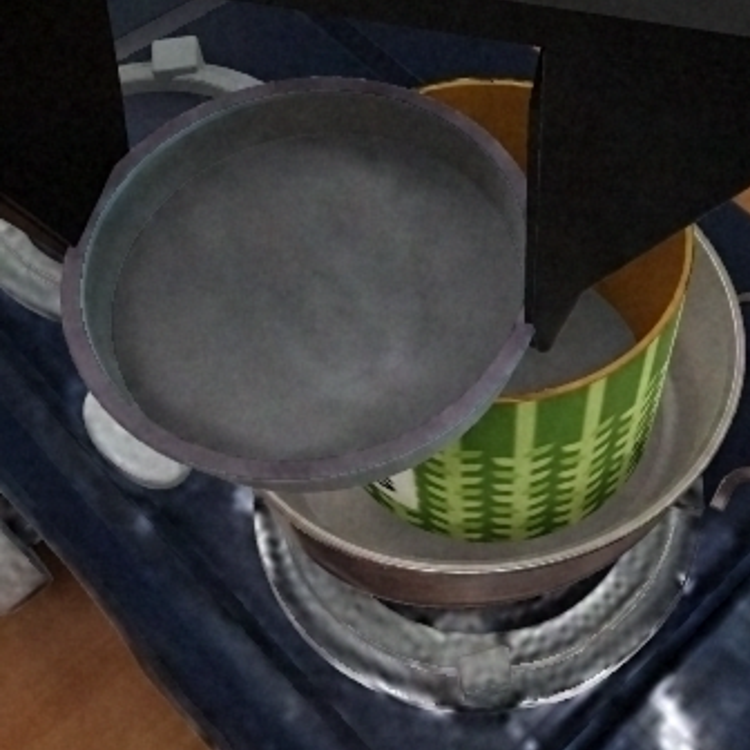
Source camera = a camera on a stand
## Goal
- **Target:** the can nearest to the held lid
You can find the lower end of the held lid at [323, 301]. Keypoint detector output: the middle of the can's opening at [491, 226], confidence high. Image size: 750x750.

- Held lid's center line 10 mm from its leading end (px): [310, 261]
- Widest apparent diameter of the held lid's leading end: 425 px
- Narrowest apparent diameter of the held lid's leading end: 350 px
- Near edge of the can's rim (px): [516, 395]
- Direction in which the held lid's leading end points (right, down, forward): [-0.03, 0.46, 0.89]
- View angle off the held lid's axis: 34 degrees
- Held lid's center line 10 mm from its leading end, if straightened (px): [313, 258]

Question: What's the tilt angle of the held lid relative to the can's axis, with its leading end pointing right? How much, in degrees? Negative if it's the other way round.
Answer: +3

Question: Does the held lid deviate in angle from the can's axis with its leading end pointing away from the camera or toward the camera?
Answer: Away

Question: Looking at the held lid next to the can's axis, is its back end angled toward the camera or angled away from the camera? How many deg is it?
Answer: Toward, 2 degrees

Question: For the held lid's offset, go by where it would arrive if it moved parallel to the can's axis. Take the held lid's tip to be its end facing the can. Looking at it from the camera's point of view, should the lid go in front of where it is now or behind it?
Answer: behind

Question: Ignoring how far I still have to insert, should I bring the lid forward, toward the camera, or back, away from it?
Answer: I should bring it back.
